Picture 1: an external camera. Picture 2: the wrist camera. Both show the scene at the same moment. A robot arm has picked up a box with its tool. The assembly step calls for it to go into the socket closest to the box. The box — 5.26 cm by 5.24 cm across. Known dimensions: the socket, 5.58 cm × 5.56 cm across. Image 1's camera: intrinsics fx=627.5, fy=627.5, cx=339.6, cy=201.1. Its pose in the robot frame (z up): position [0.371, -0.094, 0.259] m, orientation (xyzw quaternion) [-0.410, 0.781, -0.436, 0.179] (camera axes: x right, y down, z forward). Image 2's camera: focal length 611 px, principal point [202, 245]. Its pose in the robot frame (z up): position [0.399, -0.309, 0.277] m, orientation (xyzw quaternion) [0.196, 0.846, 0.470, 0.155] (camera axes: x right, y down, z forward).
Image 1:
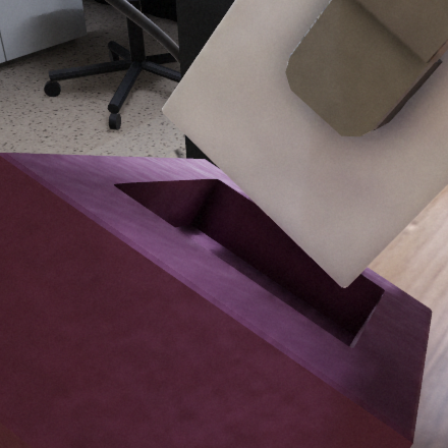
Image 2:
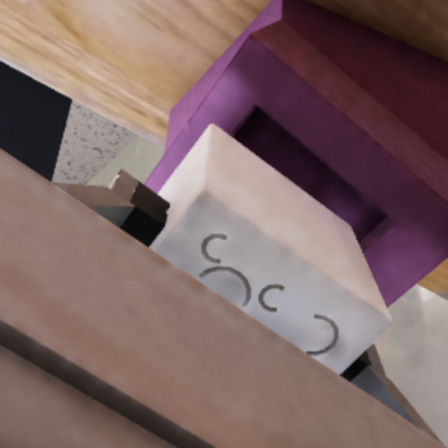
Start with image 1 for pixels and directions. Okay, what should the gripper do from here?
Swing the box's rear end 8° to the left and 16° further from the camera, pivoting on its leading end. Shift the box 3 mm to the right and 8 mm nearer to the camera. Then push it straight in.

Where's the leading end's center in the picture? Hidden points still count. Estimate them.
[299, 174]

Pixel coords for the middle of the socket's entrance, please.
[270, 245]

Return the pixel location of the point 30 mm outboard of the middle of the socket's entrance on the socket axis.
[339, 134]

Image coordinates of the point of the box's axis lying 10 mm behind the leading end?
[324, 144]

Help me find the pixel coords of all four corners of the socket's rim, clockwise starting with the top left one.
[110, 183], [217, 178], [385, 290], [353, 349]

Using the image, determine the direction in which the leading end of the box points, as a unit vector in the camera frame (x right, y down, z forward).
[-0.61, 0.69, 0.39]

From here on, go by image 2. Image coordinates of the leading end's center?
[229, 240]

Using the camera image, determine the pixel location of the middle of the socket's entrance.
[269, 224]

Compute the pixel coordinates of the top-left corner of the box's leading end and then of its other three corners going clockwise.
[211, 121], [351, 225], [243, 341], [111, 254]

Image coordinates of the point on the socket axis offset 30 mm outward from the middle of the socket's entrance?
[242, 266]

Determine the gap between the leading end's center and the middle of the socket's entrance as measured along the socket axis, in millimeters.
17

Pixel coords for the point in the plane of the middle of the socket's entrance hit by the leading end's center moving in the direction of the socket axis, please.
[244, 219]

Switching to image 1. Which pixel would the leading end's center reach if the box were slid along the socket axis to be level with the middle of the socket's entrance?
[264, 232]
